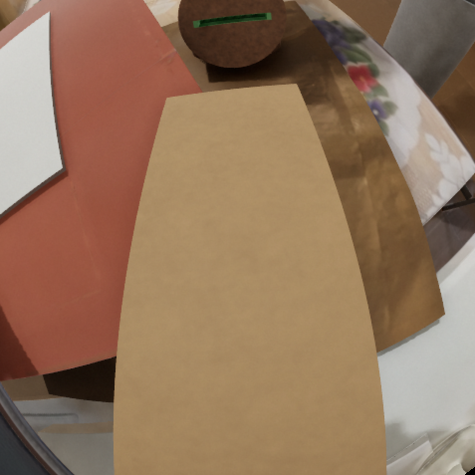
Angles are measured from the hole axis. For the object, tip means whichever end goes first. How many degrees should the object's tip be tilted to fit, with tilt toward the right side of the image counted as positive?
2°
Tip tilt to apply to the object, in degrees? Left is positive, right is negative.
-2°
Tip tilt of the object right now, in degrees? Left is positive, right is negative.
+2°
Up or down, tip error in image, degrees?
Up 4°
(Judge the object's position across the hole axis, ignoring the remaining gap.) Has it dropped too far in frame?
Yes
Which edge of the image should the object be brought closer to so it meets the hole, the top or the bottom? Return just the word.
top
